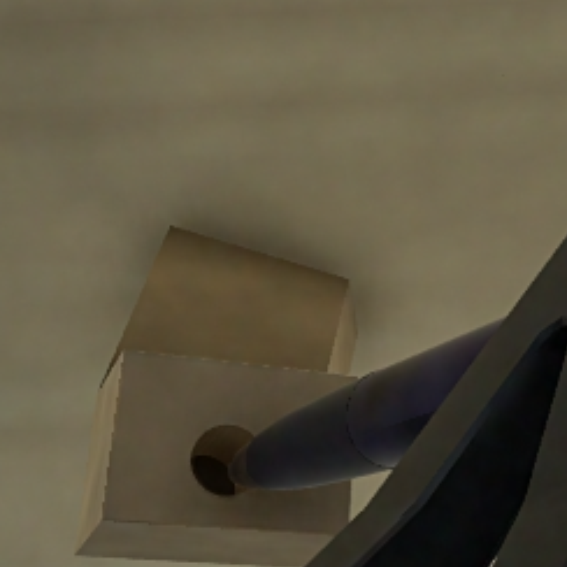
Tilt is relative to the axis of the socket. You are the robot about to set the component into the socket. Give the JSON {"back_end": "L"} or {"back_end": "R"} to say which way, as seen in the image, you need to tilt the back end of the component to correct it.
{"back_end": "L"}

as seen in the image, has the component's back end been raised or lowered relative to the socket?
it's been lowered.

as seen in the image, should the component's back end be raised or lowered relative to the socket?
it should be raised.

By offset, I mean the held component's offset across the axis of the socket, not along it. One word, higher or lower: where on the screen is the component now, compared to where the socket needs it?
lower

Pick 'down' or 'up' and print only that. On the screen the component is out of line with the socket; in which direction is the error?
down

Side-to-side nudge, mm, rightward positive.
-1.9 mm
